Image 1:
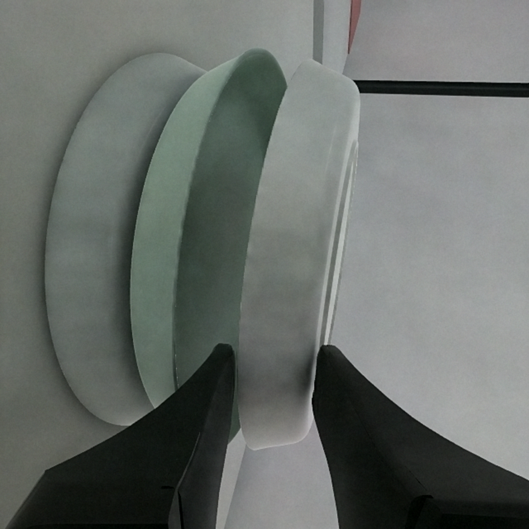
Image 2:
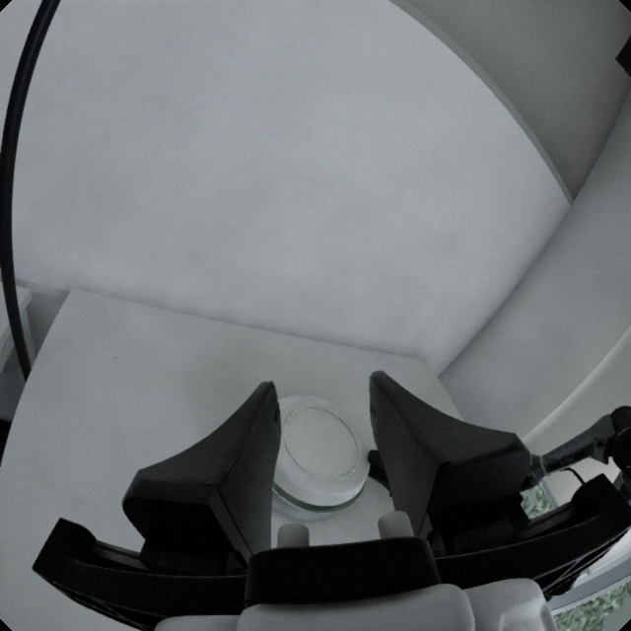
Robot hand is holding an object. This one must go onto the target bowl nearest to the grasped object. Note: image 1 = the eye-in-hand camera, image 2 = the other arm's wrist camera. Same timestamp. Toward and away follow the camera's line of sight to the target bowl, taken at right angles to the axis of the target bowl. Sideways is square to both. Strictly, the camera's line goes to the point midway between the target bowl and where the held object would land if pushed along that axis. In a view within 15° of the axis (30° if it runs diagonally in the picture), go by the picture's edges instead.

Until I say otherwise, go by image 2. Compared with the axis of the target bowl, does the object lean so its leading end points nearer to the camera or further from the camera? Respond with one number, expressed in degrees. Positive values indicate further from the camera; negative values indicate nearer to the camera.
-1
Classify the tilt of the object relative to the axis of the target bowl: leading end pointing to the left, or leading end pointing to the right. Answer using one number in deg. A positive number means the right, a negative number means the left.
-1
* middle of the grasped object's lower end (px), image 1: [296, 259]
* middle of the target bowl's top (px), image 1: [261, 257]
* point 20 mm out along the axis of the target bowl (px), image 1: [299, 262]
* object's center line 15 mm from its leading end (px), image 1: [324, 263]
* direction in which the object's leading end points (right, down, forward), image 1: [-0.96, -0.15, 0.24]
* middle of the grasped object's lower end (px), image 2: [315, 447]
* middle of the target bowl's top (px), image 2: [315, 456]
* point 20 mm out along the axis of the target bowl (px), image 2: [322, 450]
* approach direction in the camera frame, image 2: [-0.45, 0.74, 0.50]
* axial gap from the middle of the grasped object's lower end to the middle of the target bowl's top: 16.7 mm
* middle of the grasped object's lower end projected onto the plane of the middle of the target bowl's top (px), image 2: [310, 452]
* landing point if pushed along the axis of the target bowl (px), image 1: [266, 255]
